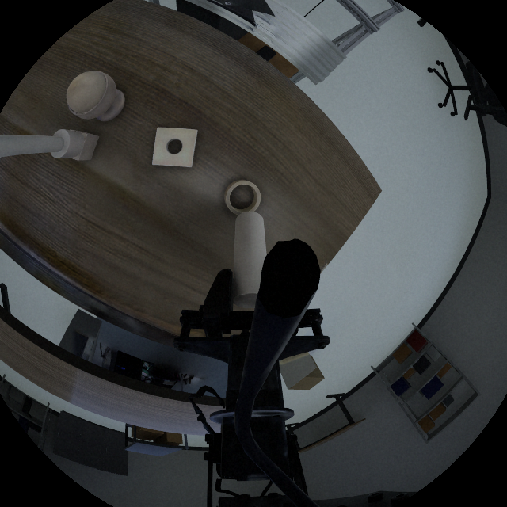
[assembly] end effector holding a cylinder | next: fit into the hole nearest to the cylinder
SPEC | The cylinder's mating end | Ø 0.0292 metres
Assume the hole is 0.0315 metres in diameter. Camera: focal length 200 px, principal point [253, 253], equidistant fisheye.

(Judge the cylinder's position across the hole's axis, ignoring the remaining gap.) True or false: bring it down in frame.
False
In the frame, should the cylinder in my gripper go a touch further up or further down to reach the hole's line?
up
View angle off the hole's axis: 15.5°
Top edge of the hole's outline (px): [243, 184]
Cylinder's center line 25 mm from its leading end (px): [249, 239]
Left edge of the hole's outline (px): [229, 199]
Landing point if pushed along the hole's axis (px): [244, 215]
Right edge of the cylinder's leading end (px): [263, 222]
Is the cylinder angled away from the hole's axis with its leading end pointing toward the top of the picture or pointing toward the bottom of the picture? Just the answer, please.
Up
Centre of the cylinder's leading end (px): [249, 221]
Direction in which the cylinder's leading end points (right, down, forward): [-0.02, -0.79, 0.62]
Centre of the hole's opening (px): [243, 198]
